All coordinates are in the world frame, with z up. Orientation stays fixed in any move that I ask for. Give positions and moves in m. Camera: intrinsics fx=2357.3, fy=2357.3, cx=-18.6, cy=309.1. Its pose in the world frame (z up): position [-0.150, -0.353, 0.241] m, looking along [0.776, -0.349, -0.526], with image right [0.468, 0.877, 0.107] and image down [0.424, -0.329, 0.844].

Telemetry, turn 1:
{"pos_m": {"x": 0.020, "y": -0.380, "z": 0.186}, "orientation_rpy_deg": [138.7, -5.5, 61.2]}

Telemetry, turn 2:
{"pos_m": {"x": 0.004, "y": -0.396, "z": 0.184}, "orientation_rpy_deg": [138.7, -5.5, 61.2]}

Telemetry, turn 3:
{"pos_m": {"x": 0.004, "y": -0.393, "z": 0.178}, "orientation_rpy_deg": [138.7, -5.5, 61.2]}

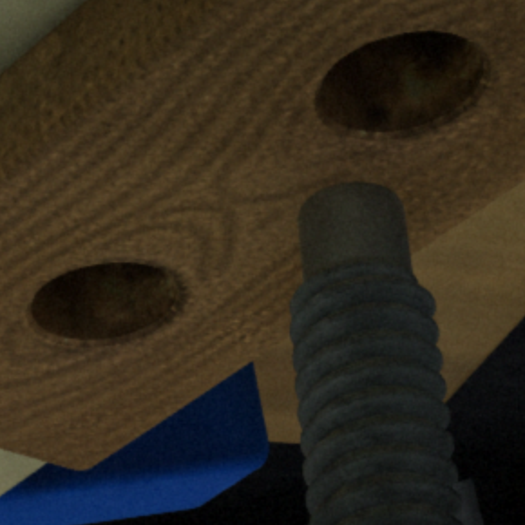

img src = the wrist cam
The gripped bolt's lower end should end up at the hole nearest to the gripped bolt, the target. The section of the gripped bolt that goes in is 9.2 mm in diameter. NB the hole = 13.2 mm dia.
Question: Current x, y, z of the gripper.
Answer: {"x": 0.004, "y": -0.393, "z": 0.178}
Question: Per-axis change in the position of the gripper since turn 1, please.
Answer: {"x": -0.016, "y": -0.013, "z": -0.008}
